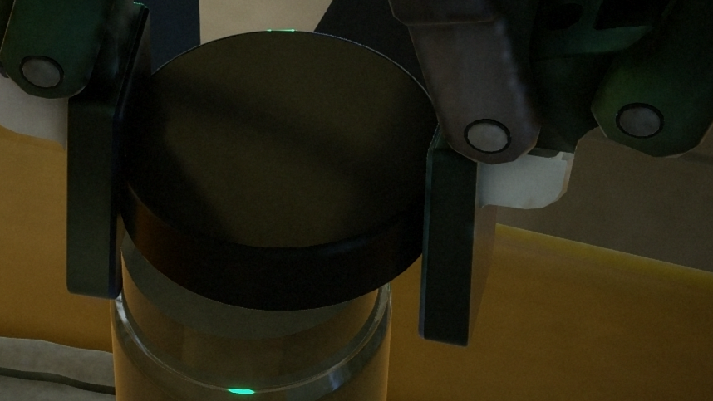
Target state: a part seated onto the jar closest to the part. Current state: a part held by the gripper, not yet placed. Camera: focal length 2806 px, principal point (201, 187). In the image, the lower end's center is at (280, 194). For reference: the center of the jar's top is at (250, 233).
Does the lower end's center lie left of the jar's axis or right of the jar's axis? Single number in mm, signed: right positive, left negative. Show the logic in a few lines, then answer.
Lower end at (280, 194), jar at (250, 233)
Gap along the axis ≈ 7.9 mm
Pushed straight on, it lands at (280, 230)
Its miss has a component of 29.7 px right
Scale that way ≈ 7.35 px/mm
Offset = 29.7 / 7.35 = 4.0 mm
Answer: 4.0
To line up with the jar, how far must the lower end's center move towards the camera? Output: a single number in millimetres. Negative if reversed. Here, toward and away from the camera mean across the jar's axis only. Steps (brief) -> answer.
Lower end at (280, 194), jar at (250, 233)
Gap along the axis ≈ 7.9 mm
Pushed straight on, it lands at (280, 230)
Its miss has a component of 3.0 px away from the camera
Scale that way ≈ 5.76 px/mm
Offset = 3.0 / 5.76 = 0.5 mm
Answer: 0.5
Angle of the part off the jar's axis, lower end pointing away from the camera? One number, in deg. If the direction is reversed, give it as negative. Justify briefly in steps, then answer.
If it were straight, the part would be seen about 39° from end-on
It's seen about 45° from end-on
Its tail end leans 45 - 39 = 6° away from the camera, so its lower end points towards the camera
Answer: -6
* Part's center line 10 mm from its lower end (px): (281, 140)
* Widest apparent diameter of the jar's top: 261 px
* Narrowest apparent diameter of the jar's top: 204 px
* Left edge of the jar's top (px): (119, 232)
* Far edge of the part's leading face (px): (280, 84)
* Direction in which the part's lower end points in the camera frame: [0.02, 0.71, 0.70]
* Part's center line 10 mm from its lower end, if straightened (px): (281, 146)
